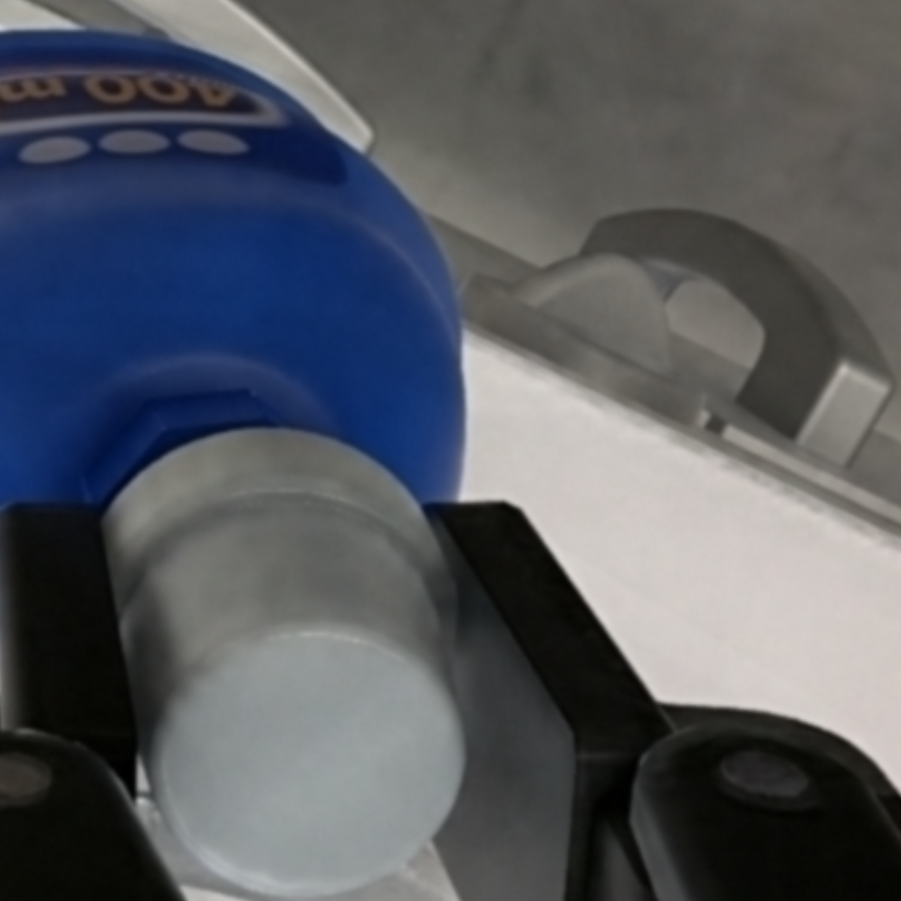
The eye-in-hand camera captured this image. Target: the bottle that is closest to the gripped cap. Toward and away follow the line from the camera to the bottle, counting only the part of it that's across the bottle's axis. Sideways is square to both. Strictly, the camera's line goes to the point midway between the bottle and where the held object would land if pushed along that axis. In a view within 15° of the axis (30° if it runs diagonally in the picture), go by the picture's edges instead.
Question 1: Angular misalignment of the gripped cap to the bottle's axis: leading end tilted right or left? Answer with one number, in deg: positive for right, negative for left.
7

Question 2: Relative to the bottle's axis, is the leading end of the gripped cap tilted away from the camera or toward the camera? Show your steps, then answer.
If it were straight, the gripped cap would be seen about 23° from end-on
It's seen about 27° from end-on
Its tail end leans 27 - 23 = 4° away from the camera, so its leading end points toward the camera
Answer: Toward

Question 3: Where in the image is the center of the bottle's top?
(225, 543)

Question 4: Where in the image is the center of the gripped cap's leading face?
(258, 591)

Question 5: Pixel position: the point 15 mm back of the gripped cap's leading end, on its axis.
(286, 696)

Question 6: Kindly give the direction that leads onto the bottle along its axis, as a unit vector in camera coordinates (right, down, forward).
[-0.04, -0.22, 0.97]

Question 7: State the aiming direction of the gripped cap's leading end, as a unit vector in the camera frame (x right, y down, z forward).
[0.05, -0.33, 0.94]

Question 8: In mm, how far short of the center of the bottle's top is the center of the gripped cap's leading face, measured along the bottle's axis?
10.4 mm

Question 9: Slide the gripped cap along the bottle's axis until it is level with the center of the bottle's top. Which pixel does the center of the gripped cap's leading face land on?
(229, 542)
